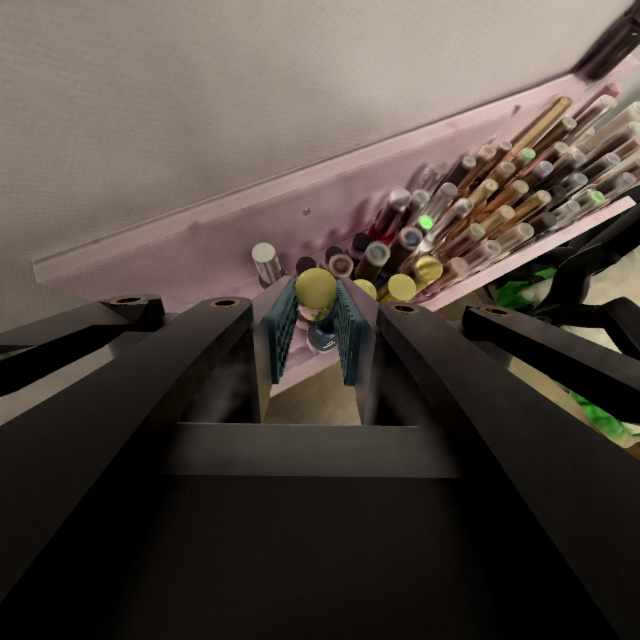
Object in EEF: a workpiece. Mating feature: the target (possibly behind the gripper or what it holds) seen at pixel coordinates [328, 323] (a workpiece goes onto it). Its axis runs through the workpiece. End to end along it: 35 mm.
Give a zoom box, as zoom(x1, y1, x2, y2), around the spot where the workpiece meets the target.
zoom(250, 250, 350, 350)
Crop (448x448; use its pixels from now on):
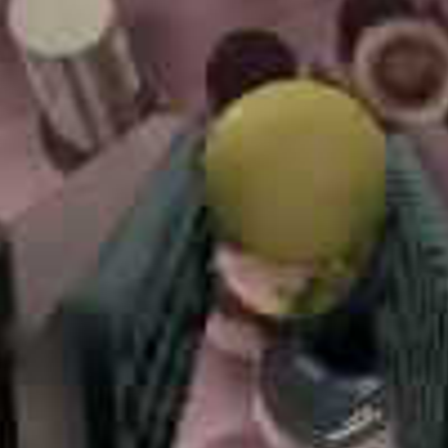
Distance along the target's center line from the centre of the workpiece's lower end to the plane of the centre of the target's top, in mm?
Can't tell exactly from nearly end-on: roughly 0 to 13 mm. A side view would help.
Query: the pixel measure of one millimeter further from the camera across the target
6.6
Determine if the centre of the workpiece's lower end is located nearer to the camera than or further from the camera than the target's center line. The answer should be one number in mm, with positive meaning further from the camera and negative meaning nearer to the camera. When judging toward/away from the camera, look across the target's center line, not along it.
8
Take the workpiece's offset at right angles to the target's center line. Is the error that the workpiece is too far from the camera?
Yes
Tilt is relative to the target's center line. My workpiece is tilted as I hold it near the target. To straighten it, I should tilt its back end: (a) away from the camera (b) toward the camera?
a
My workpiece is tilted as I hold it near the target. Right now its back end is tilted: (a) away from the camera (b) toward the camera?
b
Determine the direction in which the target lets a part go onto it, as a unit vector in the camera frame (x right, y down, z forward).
[-0.05, 0.24, 0.97]
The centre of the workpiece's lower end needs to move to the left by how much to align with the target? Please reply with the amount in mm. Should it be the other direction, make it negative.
-11
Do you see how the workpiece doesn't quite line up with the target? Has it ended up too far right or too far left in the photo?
It's ended up too far left.
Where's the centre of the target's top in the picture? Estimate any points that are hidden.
(350, 329)
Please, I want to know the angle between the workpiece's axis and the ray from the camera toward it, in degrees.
13 deg
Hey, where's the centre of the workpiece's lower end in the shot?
(292, 246)
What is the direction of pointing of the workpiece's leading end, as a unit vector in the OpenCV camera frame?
[-0.04, 0.16, 0.99]
